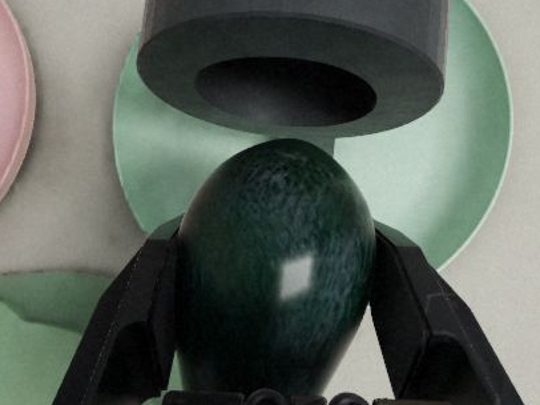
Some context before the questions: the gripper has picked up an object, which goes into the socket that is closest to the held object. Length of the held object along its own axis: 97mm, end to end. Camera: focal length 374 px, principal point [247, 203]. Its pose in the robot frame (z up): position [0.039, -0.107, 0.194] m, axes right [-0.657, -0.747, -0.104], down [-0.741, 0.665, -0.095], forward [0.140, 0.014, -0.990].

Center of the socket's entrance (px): [283, 99]
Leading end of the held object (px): [298, 141]
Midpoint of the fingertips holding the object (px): [271, 230]
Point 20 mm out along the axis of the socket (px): [276, 159]
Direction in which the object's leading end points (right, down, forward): [0.22, -0.97, 0.08]
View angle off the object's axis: 75 degrees
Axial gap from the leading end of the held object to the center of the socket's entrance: 1.5 cm
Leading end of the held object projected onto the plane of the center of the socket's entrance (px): [303, 93]
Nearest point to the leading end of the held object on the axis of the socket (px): [278, 144]

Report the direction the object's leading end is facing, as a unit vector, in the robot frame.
[0.59, -0.81, -0.01]

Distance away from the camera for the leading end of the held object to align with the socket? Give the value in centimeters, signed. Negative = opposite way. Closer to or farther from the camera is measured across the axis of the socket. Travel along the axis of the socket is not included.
+0.6

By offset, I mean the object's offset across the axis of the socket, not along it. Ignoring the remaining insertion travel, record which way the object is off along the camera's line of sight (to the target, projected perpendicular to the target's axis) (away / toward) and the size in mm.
Toward, 6 mm

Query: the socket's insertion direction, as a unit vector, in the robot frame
[0.67, -0.74, 0.00]
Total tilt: 6 degrees
